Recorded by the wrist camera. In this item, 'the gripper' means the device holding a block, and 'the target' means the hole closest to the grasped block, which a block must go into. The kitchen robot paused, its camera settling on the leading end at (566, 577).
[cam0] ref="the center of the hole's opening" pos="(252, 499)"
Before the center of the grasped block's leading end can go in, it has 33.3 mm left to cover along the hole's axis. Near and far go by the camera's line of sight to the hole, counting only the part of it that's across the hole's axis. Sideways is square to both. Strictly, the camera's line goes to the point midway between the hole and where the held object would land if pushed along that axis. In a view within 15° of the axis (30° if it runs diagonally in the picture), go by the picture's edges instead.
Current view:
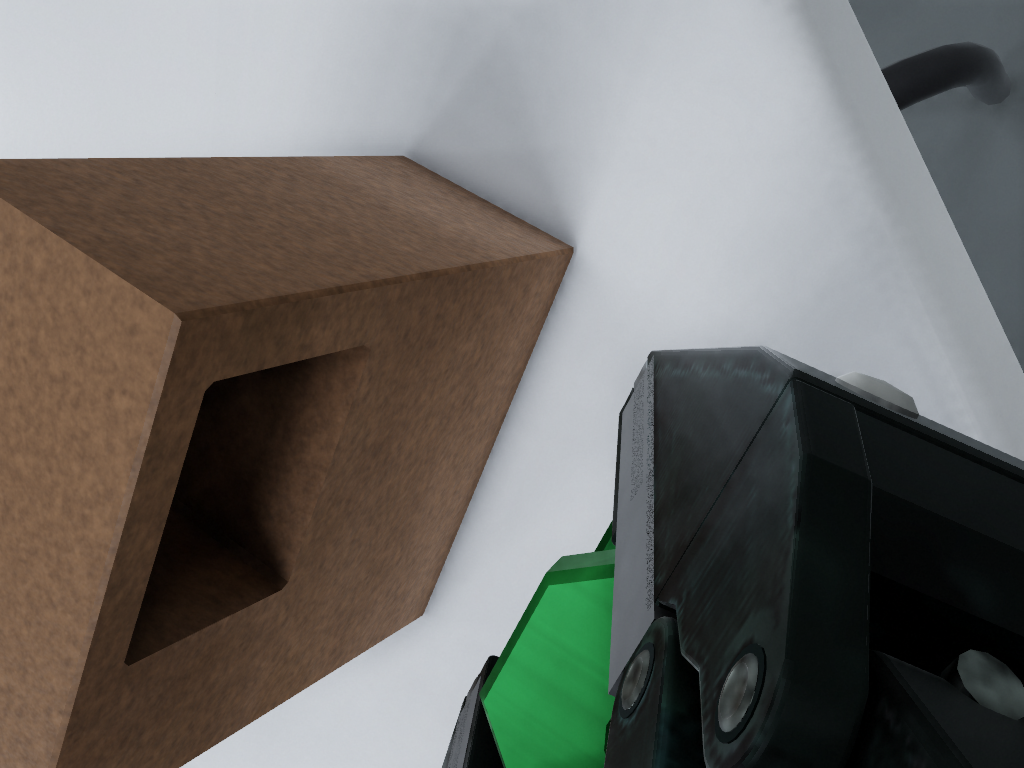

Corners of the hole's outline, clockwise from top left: (207, 383), (373, 342), (286, 587), (122, 669)
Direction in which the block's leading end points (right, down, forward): [-0.81, -0.53, 0.24]
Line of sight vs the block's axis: 83.4°
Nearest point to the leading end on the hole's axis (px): (511, 686)
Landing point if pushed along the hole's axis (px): (293, 395)
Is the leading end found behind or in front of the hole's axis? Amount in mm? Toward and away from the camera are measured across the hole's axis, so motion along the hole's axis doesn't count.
5.9 mm in front
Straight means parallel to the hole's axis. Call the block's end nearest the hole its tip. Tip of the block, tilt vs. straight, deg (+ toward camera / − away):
6.9°
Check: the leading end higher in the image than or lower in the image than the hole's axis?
Higher
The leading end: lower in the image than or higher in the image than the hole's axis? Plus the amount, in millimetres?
10.8 mm higher
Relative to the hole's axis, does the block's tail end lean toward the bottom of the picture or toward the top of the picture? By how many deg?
0.9° down
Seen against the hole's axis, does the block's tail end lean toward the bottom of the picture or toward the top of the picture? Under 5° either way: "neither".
neither
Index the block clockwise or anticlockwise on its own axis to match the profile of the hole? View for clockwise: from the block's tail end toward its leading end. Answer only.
Clockwise
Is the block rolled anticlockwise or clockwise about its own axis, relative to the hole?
Anticlockwise
